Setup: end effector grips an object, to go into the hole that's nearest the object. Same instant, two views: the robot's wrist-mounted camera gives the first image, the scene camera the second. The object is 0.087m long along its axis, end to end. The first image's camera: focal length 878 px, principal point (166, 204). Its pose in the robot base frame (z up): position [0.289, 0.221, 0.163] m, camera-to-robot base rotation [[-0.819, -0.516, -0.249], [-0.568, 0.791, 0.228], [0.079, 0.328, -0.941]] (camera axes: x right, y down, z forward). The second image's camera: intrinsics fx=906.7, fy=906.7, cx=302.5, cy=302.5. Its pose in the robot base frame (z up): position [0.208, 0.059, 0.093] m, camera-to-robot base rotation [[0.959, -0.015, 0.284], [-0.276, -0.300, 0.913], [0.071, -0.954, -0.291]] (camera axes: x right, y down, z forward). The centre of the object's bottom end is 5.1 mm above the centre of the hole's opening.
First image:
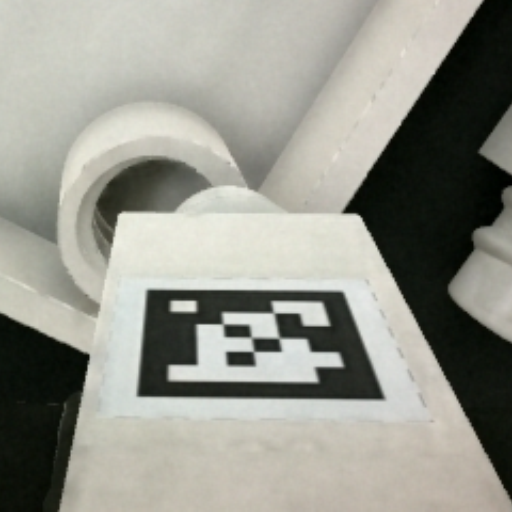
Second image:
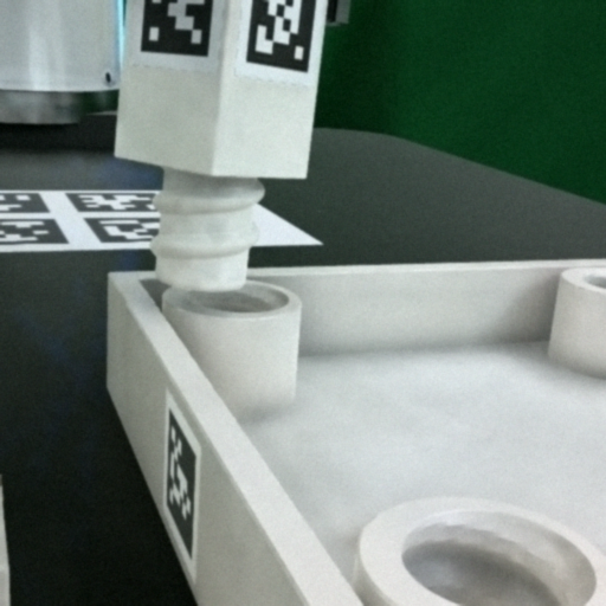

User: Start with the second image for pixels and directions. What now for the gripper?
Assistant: Swing the object's rear end 3.2° left and 4.7° to the near side, pivoting on its leading end. Shift the object 8.8 mm right and 7.3 mm to the far side. Then slide it straight in.
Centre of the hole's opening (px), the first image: (152, 226)
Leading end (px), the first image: (226, 244)
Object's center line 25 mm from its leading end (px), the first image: (235, 318)
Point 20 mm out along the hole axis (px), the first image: (161, 276)
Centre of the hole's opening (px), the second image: (237, 297)
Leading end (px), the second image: (200, 283)
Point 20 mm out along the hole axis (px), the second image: (242, 213)
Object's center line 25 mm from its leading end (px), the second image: (211, 171)
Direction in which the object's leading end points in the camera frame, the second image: [-0.12, 0.97, 0.21]
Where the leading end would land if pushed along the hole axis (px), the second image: (199, 304)
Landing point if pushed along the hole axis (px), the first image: (222, 232)
